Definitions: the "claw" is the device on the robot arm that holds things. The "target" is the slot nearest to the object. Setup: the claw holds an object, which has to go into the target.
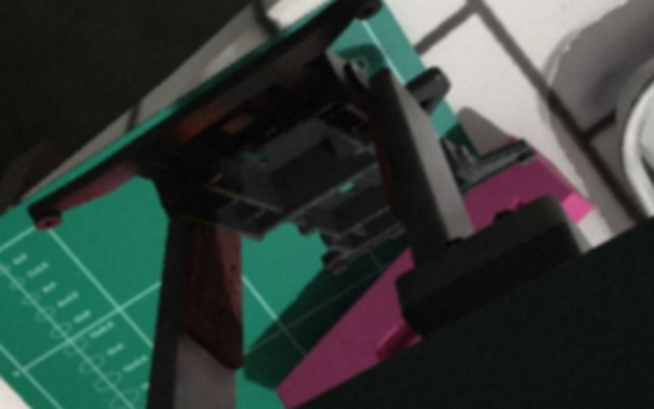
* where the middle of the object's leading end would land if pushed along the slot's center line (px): (487,238)
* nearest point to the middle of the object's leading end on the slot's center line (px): (388,263)

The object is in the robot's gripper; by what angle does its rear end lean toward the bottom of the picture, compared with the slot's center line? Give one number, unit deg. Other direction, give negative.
1
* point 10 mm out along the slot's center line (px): (438,280)

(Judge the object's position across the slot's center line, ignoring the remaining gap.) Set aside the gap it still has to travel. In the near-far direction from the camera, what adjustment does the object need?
Move it farther from the camera.
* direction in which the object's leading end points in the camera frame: [0.43, 0.25, 0.87]

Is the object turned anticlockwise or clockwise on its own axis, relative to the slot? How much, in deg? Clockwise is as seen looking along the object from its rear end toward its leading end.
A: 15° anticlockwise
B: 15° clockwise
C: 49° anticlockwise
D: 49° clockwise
B

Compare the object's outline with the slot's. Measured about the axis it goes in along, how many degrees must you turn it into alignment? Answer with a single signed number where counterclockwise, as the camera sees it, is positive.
+15 degrees
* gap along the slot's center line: 45.6 mm
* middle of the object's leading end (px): (430,210)

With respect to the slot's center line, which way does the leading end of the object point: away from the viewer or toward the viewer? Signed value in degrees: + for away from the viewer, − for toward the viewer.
11

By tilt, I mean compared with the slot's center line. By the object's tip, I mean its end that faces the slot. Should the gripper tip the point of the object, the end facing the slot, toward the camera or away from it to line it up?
Toward the camera

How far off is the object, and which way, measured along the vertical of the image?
21.2 mm toward the top
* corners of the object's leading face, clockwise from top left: (331,259), (528,143), (537,158), (337,274)
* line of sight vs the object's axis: 20°
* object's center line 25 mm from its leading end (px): (404,198)
